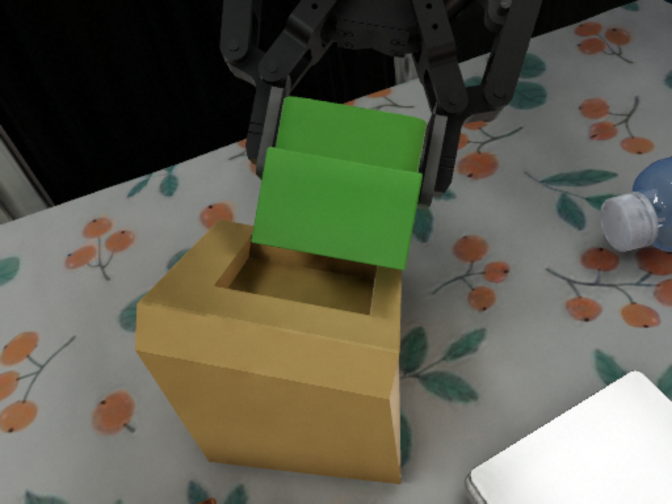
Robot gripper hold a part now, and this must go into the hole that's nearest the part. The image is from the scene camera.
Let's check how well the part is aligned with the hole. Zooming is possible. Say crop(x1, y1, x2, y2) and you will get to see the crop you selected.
crop(140, 0, 510, 370)
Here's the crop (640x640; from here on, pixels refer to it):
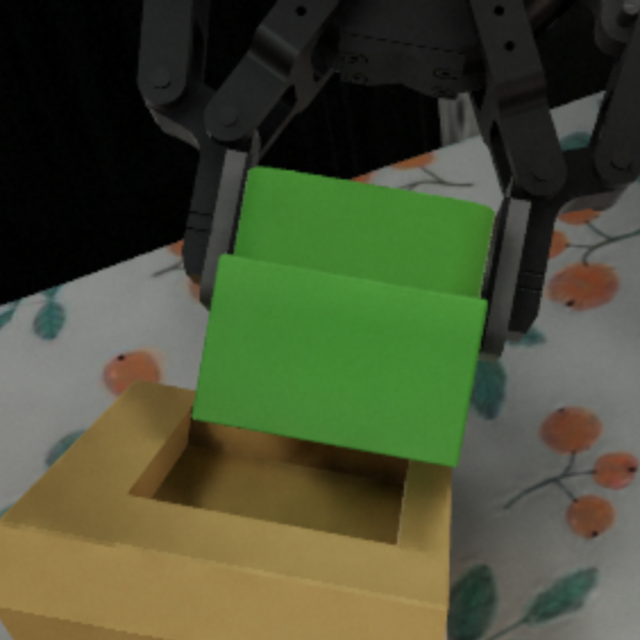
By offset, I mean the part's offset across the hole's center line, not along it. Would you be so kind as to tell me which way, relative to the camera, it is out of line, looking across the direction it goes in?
Toward the camera
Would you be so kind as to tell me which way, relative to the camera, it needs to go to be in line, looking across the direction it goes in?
Away from the camera
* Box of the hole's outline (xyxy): [126, 406, 411, 546]
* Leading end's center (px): (332, 438)
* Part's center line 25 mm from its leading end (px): (349, 342)
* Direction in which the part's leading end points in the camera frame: [-0.18, 0.98, 0.04]
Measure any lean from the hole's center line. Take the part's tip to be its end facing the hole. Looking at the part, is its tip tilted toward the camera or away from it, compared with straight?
toward
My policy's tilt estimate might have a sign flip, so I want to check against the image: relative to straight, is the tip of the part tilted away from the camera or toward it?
The tip is tilted toward the camera.
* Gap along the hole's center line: 13 mm
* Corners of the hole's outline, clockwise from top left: (192, 406), (411, 446), (399, 546), (126, 494)
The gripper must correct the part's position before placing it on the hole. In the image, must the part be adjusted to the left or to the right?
To the left
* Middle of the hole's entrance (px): (283, 468)
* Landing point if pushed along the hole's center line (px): (325, 483)
